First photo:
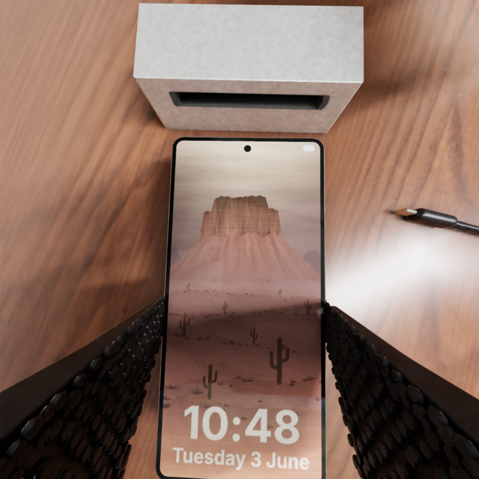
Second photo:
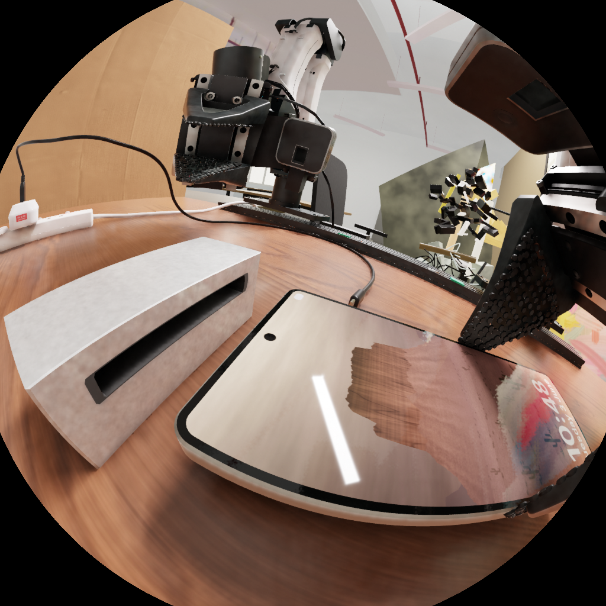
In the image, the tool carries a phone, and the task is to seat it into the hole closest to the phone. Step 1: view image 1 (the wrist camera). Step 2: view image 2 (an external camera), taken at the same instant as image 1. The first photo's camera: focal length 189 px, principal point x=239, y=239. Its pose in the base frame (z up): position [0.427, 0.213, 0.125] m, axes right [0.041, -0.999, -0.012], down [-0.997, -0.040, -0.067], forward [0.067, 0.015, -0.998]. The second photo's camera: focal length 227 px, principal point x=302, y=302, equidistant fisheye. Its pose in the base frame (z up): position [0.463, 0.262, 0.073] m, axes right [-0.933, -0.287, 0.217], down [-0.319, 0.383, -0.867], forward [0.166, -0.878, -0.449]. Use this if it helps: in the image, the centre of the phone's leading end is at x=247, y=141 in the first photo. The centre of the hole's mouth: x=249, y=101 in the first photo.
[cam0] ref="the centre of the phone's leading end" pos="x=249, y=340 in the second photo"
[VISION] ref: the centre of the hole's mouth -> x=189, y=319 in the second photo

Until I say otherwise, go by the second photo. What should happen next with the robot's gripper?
Move the phone 1.9 mm down in the image and 1.3 mm away from the camera. Then push it straight in.
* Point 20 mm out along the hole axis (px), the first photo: x=247, y=136
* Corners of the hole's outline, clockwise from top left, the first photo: x=174, y=92, x=324, y=95, x=317, y=109, x=180, y=105
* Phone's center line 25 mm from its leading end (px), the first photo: x=246, y=187
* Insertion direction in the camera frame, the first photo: [0.04, -1.00, 0.07]
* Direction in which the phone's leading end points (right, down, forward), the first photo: [0.03, -1.00, 0.07]
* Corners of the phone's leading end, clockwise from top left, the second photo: x=290, y=287, x=286, y=303, x=175, y=439, x=167, y=420
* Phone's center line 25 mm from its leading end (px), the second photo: x=327, y=369
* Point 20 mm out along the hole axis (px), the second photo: x=236, y=341
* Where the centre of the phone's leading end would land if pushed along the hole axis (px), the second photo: x=189, y=313
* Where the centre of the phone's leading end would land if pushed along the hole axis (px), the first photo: x=249, y=97

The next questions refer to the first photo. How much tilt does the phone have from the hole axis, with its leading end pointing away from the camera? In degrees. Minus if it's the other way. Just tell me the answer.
0.2

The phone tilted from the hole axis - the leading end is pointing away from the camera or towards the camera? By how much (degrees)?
0.2° away
